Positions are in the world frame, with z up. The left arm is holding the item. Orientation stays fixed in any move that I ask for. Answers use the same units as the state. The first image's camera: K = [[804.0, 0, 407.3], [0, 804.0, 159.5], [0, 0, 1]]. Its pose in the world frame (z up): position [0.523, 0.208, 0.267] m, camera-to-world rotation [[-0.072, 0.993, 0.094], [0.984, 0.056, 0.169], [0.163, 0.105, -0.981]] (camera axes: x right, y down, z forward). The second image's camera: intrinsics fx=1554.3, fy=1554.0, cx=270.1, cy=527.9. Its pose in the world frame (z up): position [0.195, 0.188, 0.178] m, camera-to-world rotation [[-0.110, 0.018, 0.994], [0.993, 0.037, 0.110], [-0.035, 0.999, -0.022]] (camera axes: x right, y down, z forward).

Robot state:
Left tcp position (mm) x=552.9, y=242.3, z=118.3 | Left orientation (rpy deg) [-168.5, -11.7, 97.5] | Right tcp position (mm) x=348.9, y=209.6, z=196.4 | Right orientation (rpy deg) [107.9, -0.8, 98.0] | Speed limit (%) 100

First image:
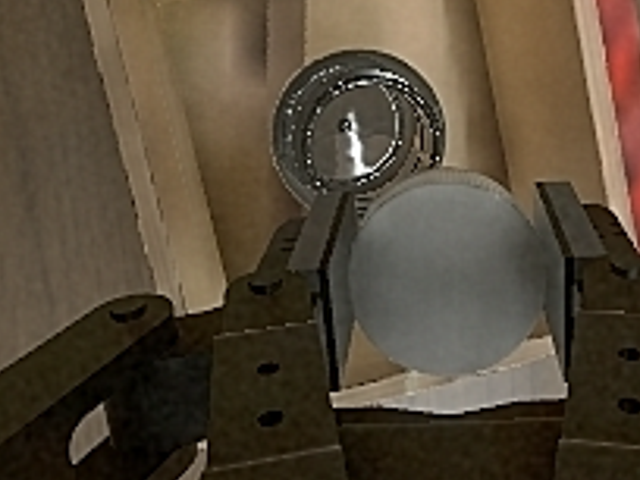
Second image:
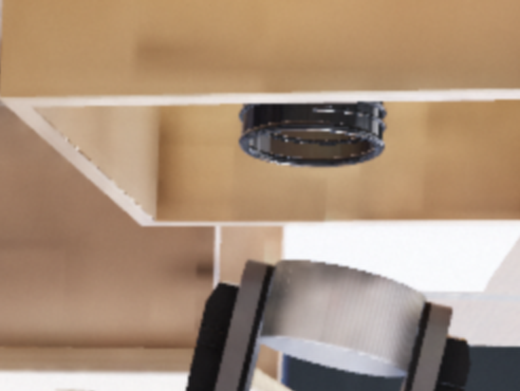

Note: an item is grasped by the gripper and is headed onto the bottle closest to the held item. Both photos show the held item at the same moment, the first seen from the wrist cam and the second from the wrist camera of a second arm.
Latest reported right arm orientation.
[107.9, -0.8, 98.0]
